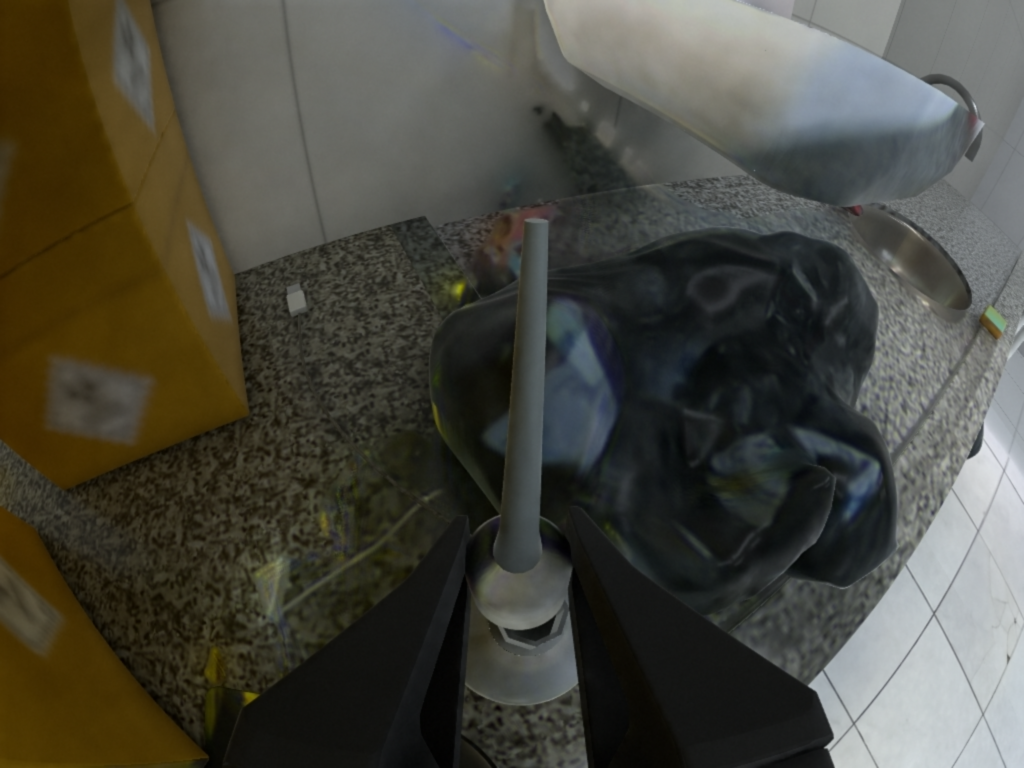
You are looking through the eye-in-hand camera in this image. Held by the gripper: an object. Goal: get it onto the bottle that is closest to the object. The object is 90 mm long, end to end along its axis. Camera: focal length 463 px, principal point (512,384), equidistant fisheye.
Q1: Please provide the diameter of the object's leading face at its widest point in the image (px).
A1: 96 px
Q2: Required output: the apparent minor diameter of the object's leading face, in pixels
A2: 87 px
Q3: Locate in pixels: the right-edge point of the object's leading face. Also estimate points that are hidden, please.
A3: (567,582)
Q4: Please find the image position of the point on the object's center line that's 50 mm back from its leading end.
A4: (515,490)
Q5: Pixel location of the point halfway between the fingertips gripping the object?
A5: (517,530)
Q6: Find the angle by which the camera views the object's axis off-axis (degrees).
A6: 19°
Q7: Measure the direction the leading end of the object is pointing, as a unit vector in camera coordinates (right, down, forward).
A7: [0.03, 0.69, 0.73]
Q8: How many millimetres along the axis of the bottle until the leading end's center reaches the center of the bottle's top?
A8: Hard to tell when looking along the axis: roughly 0 to 10 mm. A look from the side would settle it.
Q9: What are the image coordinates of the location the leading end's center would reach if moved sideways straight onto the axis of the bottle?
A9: (536,607)
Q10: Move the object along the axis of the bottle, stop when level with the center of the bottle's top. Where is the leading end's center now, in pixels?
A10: (517,589)
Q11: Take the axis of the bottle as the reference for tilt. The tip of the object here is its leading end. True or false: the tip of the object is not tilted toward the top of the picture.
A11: True
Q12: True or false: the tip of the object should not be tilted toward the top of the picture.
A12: False
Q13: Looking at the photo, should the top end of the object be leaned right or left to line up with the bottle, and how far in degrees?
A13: Right, 5°
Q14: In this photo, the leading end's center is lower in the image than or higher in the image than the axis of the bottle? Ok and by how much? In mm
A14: Higher, 6.3 mm
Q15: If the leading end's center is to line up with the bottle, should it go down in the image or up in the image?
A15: Down
